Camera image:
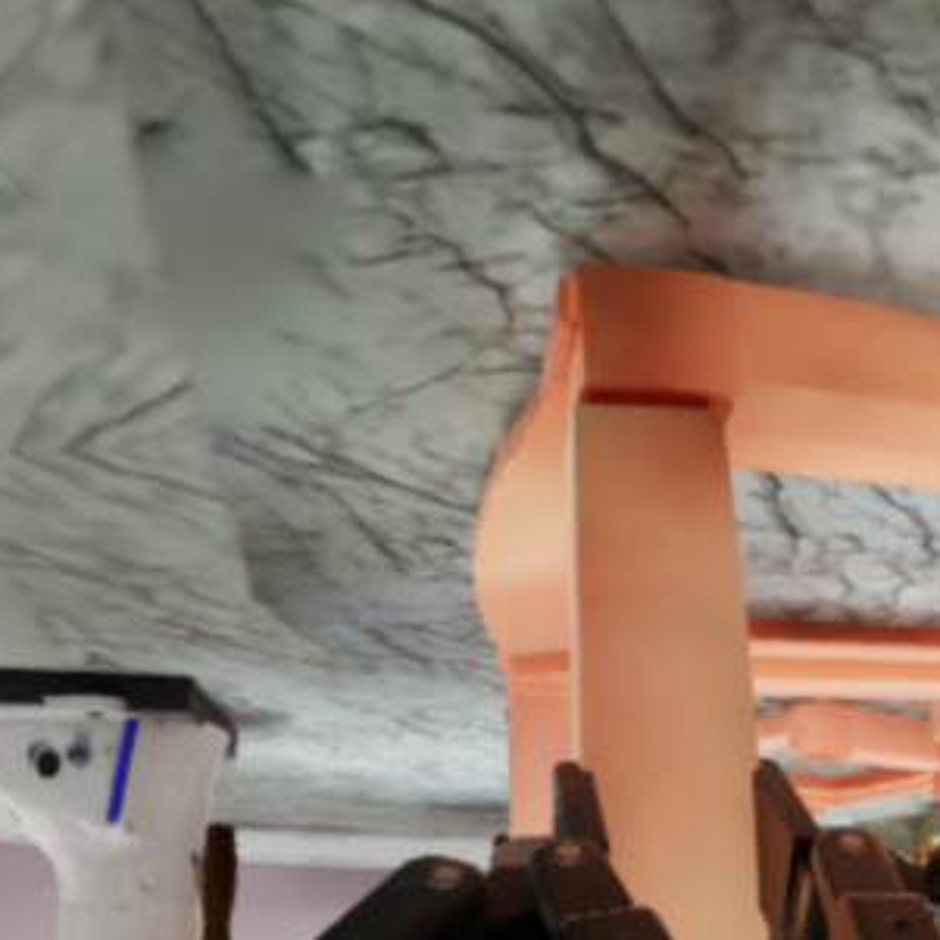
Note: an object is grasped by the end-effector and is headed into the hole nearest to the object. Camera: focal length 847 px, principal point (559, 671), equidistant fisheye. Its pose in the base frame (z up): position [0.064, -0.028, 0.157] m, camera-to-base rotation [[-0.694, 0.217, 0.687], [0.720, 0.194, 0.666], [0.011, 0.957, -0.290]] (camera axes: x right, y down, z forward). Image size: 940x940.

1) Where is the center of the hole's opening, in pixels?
(656, 416)

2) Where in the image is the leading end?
(642, 430)

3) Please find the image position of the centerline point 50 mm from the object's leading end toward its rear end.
(656, 622)

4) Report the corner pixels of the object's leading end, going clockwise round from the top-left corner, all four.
(570, 403), (724, 410), (707, 455), (565, 451)

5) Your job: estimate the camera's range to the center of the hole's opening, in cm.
21.1 cm

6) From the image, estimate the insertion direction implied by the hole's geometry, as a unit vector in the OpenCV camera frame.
[-0.01, -0.96, 0.29]

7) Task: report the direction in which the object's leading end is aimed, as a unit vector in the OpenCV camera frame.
[-0.01, -0.95, 0.32]

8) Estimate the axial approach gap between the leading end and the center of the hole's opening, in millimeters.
5 mm

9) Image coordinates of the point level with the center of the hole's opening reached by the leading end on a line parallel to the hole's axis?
(641, 413)

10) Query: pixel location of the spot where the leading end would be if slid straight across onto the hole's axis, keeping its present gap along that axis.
(657, 433)

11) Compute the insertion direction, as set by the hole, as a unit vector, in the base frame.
[0.00, 0.00, -1.00]

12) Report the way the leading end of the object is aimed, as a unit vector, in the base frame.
[0.03, 0.02, -1.00]

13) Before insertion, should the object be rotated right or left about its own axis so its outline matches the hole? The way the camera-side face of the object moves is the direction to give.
right

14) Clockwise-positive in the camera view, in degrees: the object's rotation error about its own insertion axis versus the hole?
-4°

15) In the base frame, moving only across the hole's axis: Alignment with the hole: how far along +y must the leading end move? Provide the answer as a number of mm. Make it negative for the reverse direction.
4

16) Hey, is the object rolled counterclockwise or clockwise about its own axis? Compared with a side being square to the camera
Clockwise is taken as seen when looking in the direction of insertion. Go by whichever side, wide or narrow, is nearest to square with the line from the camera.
clockwise

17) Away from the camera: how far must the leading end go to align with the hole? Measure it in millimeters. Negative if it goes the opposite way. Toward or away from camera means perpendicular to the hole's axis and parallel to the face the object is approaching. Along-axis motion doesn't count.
2

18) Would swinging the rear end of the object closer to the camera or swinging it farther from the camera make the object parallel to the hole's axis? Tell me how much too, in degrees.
farther, 2°

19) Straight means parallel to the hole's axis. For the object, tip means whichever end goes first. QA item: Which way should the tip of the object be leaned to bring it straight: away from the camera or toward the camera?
The tip should be leaned 2° toward the camera.
